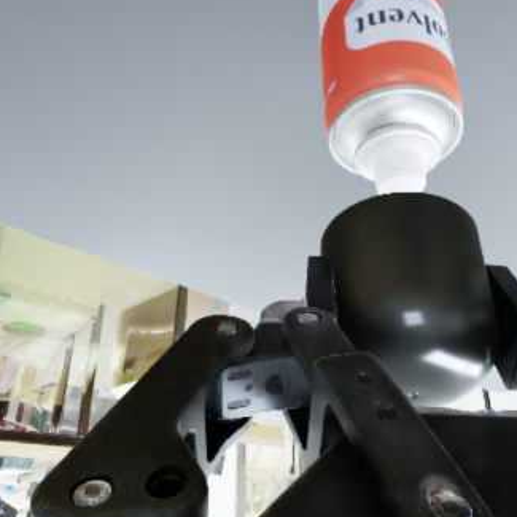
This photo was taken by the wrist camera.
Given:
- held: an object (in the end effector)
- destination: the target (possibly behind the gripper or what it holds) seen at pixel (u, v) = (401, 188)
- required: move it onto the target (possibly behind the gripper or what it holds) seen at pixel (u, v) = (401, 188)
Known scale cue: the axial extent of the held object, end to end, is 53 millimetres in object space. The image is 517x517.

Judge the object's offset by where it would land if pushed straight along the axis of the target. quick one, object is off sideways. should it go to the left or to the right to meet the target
to the right

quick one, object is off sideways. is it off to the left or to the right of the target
to the left

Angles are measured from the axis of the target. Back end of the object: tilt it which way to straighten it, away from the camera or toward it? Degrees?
Away from the camera, 12°

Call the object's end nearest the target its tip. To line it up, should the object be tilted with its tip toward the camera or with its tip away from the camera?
Tilt it 12° with its tip toward the camera.

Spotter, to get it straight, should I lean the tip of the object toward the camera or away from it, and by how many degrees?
Toward the camera, 12°

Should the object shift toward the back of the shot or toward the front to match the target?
Toward the back

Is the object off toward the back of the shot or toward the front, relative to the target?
Toward the front

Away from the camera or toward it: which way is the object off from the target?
toward
